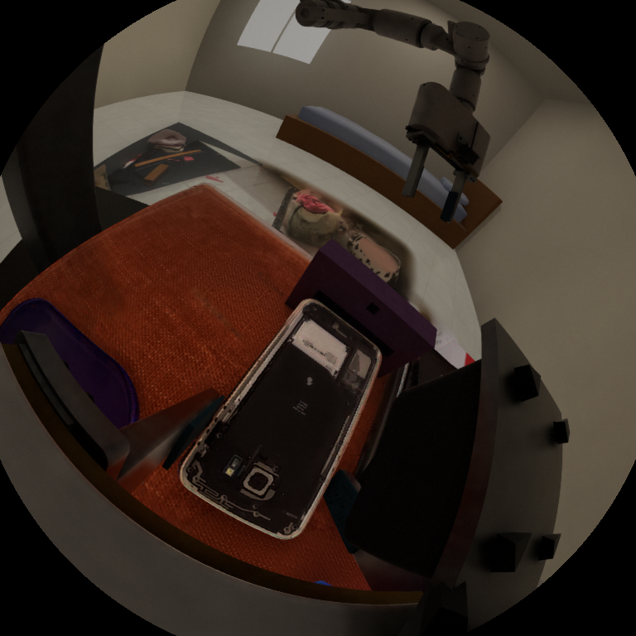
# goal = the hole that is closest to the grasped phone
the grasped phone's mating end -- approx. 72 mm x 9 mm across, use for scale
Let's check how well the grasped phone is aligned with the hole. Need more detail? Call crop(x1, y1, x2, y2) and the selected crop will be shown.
crop(90, 210, 460, 580)
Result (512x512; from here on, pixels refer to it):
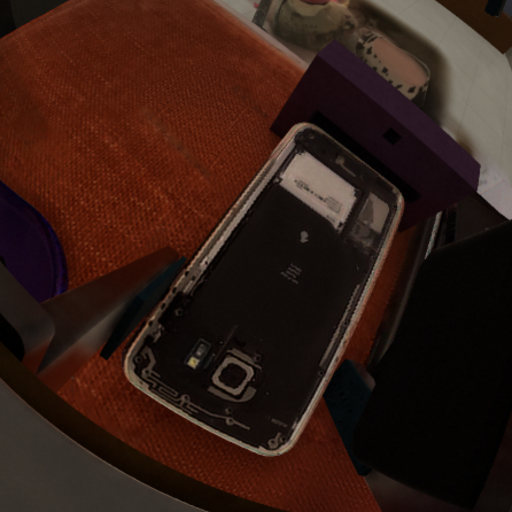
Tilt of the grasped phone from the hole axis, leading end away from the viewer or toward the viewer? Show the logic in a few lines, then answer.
If it were straight, the grasped phone would be seen about 46° from end-on
It's seen about 49° from end-on
Its back end leans 49 - 46 = 3° away from the viewer, so its leading end points toward the viewer
So: toward
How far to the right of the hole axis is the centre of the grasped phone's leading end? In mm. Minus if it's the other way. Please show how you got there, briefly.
Leading end at (354, 160), hole at (366, 159)
Gap along the axis ≈ 3.1 mm
Pushed straight in, it lands at (356, 156)
Its miss has a component of 9.8 px to the left
Scale that way ≈ 1.89 px/mm
Offset = 9.8 / 1.89 = 5.2 mm
So: -5.2
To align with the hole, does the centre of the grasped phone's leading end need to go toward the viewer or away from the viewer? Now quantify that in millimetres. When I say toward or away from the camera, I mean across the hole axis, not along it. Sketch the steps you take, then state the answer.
Leading end at (354, 160), hole at (366, 159)
Gap along the axis ≈ 3.1 mm
Pushed straight in, it lands at (356, 156)
Its miss has a component of 2.4 px away from the viewer
Scale that way ≈ 1.34 px/mm
Offset = 2.4 / 1.34 = 1.8 mm
So: toward, 1.8 mm
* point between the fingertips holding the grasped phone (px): (254, 333)
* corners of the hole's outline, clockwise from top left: (316, 108), (423, 196), (410, 204), (307, 120)
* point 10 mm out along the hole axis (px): (359, 171)
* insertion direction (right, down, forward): [0.44, -0.60, 0.67]
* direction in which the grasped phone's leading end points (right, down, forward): [0.44, -0.64, 0.63]
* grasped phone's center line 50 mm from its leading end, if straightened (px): (311, 232)
